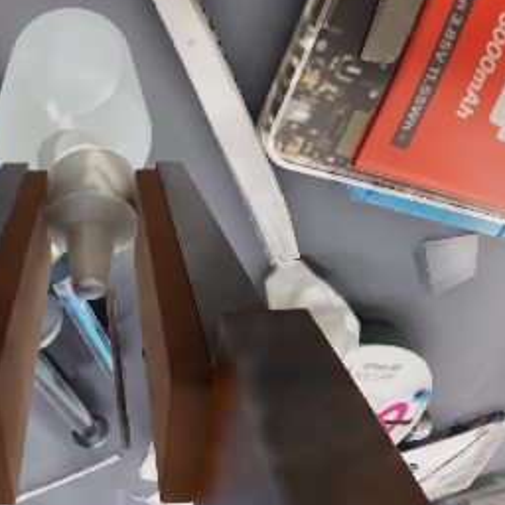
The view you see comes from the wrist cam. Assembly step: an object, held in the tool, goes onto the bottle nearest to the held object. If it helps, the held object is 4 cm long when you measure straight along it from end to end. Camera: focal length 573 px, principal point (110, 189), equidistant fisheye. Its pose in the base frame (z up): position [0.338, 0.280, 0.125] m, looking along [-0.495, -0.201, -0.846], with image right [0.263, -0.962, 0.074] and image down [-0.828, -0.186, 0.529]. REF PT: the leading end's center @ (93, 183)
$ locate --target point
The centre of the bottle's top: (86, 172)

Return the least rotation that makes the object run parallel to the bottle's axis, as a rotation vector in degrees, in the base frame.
[2, 10, 0]
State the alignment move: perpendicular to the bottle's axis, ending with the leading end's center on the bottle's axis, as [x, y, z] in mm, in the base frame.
[0.0, 0.9, 0.0]
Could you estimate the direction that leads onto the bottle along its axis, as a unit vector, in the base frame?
[0.00, 0.00, -1.00]
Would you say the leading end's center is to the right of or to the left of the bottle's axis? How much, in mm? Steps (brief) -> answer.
Leading end at (93, 183), bottle at (86, 172)
Gap along the axis ≈ 2.6 mm
Pushed straight on, it lands at (92, 174)
Its miss has a component of 5.4 px right
Scale that way ≈ 6.67 px/mm
Offset = 5.4 / 6.67 = 0.8 mm
So: Right, 0.8 mm
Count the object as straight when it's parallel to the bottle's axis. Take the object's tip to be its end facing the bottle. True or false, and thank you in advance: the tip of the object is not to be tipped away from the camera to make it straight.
False
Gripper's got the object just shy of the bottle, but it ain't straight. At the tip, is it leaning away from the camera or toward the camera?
Toward
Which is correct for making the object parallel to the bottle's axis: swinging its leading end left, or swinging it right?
Left
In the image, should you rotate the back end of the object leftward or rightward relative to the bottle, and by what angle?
Rightward, 5°
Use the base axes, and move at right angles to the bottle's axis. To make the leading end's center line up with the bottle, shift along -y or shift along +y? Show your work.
Move right ≈ -0.8 mm, along [0.32, -0.95, 0.00]
Move to the far side ≈ -0.3 mm, along [-0.95, -0.32, 0.00]
y: -0.8 × -0.95 + -0.3 × -0.32 = 0.9 mm
So: +y
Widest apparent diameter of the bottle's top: 64 px
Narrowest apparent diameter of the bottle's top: 55 px
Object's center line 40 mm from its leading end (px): (82, 442)
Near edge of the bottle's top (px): (84, 144)
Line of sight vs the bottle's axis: 30°
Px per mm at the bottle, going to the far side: 5.8
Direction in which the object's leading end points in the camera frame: [0.01, -0.66, 0.75]
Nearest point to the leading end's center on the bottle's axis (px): (87, 182)
